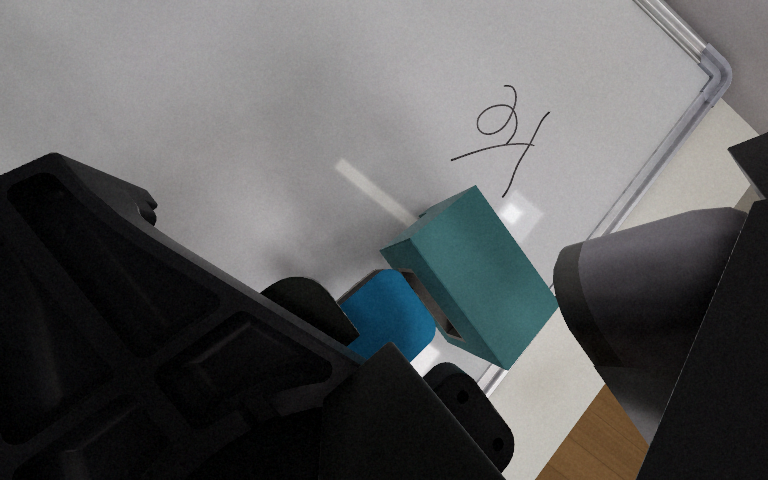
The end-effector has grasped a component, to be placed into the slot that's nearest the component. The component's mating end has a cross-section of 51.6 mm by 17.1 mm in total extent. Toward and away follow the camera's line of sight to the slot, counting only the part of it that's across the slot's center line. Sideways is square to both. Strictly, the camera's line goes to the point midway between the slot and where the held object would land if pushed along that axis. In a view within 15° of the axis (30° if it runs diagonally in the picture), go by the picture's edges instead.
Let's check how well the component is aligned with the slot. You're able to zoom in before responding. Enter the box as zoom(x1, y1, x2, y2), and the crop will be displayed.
zoom(300, 140, 520, 360)
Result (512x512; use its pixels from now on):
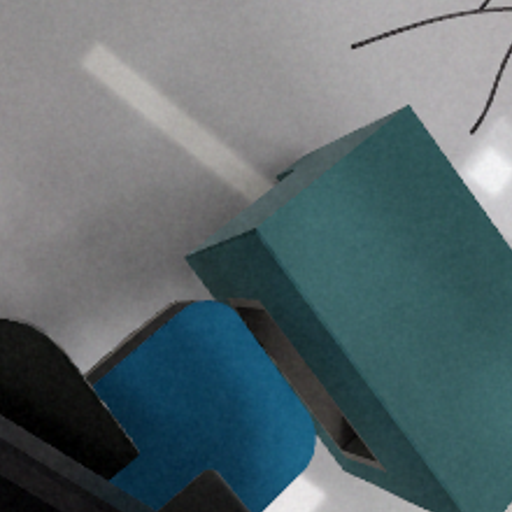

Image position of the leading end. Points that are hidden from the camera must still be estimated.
(261, 360)

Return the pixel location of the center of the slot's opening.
(303, 382)

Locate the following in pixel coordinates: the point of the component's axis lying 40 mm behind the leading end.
(139, 469)

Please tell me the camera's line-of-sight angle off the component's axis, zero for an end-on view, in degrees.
73.4°

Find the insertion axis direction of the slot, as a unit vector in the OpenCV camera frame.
[0.75, -0.58, 0.31]

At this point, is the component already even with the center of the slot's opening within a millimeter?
No

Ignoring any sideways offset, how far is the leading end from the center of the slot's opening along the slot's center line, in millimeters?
9 mm

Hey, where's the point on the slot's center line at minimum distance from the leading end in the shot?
(281, 403)

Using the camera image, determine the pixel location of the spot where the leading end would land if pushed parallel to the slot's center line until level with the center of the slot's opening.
(286, 338)

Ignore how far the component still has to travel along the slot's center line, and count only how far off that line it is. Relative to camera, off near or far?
Near

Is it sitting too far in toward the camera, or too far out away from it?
Too far in toward the camera

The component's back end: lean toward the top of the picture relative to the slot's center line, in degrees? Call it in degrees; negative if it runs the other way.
+0.8
